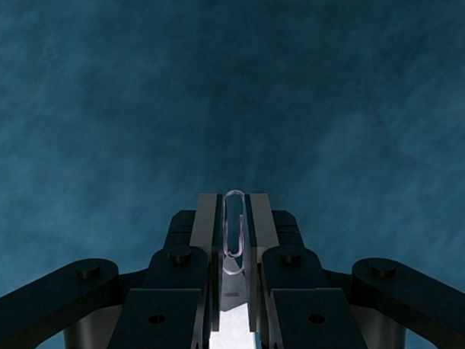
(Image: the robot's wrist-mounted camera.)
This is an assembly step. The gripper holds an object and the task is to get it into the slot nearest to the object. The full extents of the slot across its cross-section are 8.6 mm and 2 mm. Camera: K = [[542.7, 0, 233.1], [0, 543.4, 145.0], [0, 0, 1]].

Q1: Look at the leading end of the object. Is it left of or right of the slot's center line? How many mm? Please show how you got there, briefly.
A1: Leading end at (233, 274), slot at (226, 294)
Gap along the axis ≈ 3.6 mm
Pushed straight in, it lands at (234, 284)
Its miss has a component of 9.1 px right
Scale that way ≈ 3.27 px/mm
Offset = 9.1 / 3.27 = 2.8 mm
=> 2.8 mm right
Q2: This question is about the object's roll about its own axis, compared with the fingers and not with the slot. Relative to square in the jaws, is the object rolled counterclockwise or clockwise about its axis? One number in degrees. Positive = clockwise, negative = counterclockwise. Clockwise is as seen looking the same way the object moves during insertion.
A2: -1
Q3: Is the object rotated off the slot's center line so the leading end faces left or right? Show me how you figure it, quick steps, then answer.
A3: Leading end at (233, 274)
20 mm back along its center line: (233, 217)
If it were straight, that would be at (226, 217)
The difference has a component of 6.3 px right
At about 3.4 px/mm, that's 6.3 / 3.4 = 1.9 mm
Its rear end leans asin(1.9 / 20) = 5° that way, so its leading end points left
=> Left
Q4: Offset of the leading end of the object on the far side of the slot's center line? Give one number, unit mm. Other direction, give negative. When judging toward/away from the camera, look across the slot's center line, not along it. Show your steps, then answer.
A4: Leading end at (233, 274), slot at (226, 294)
Gap along the axis ≈ 3.6 mm
Pushed straight in, it lands at (234, 284)
Its miss has a component of 9.2 px away from the camera
Scale that way ≈ 1.99 px/mm
Offset = 9.2 / 1.99 = 4.6 mm
=> +4.6
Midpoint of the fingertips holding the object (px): (233, 235)
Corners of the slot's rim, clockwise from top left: (212, 293), (240, 292), (240, 296), (212, 297)
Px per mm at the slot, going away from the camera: 2.0
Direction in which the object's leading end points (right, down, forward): [0.00, 0.93, 0.37]
